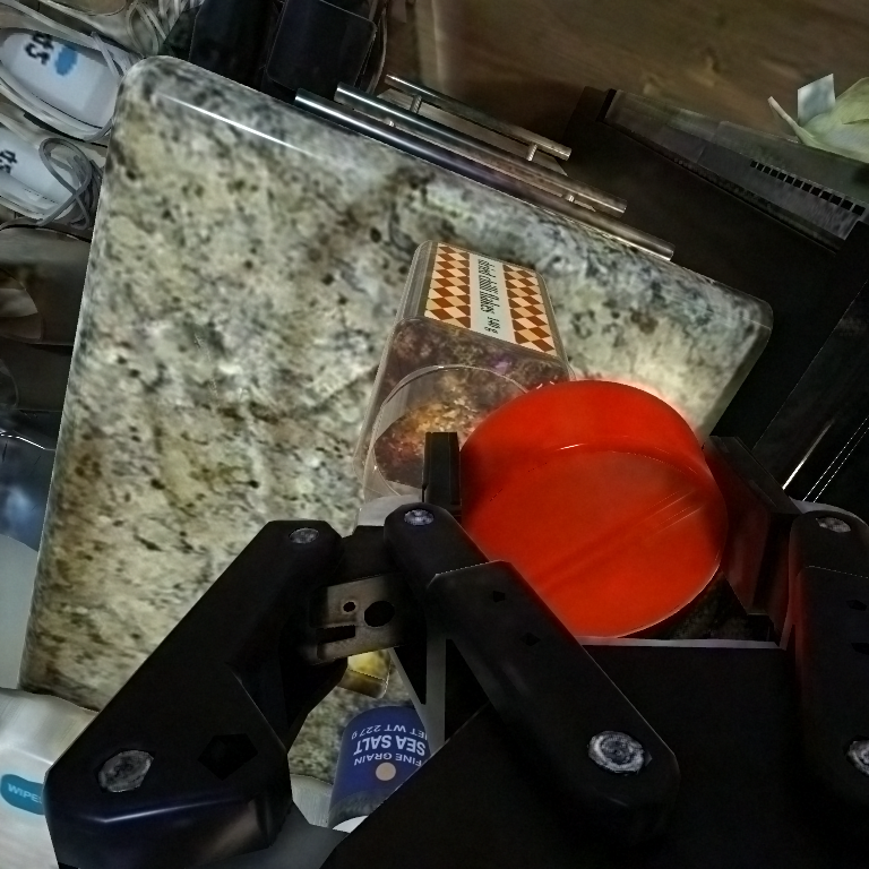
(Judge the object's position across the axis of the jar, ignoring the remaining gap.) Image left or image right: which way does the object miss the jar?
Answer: Image right

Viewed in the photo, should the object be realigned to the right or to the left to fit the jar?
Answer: Left

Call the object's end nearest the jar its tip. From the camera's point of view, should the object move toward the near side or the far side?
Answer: Toward the far side.

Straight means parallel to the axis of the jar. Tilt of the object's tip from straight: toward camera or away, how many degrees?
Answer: Toward, 5°

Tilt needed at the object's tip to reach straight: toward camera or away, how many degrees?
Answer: Away, 5°

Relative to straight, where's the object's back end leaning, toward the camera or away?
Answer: It's leaning away from the camera.
